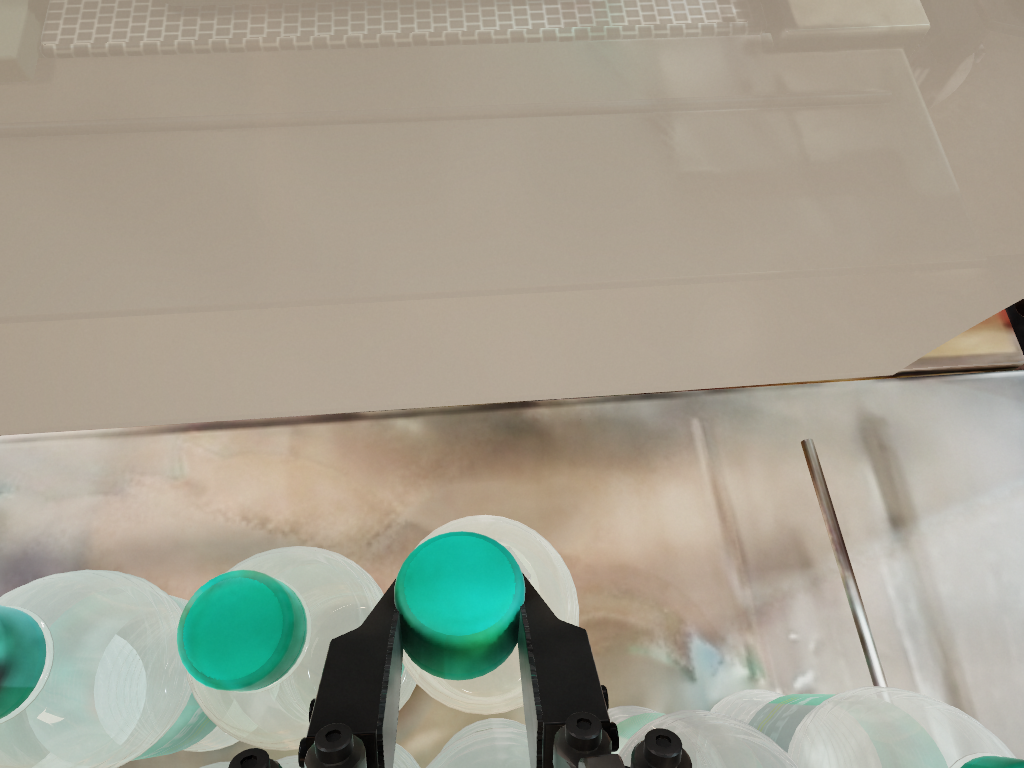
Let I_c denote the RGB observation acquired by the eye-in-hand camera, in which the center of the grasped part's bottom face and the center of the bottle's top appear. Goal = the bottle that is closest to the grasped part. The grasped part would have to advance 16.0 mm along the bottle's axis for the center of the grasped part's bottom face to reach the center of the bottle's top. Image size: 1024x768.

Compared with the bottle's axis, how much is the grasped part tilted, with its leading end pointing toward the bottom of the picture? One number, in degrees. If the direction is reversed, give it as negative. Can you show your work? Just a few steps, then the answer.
Leading end at (460, 619)
10 mm back along its center line: (460, 599)
If it were straight, that would be at (458, 615)
The difference has a component of 16.3 px toward the top of the picture
At about 4.38 px/mm, that's 16.3 / 4.38 = 3.7 mm
Its back end leans asin(3.7 / 10) = 22° that way, so its leading end points toward the bottom of the picture
=> 22
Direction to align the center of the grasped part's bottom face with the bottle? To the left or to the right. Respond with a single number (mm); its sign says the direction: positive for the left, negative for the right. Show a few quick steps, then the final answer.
Leading end at (460, 619), bottle at (486, 586)
Gap along the axis ≈ 16.0 mm
Pushed straight on, it lands at (461, 625)
Its miss has a component of 23.8 px to the left
Scale that way ≈ 3.68 px/mm
Offset = 23.8 / 3.68 = 6.5 mm
=> -6.5
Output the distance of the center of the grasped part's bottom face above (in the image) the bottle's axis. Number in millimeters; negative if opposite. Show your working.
Leading end at (460, 619), bottle at (486, 586)
Gap along the axis ≈ 16.0 mm
Pushed straight on, it lands at (461, 625)
Its miss has a component of 38.6 px toward the bottom of the picture
Scale that way ≈ 3.82 px/mm
Offset = 38.6 / 3.82 = 10.1 mm
=> -10.1
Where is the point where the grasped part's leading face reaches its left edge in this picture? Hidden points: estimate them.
(397, 618)
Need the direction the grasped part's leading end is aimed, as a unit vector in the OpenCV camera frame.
[-0.05, 0.71, 0.71]
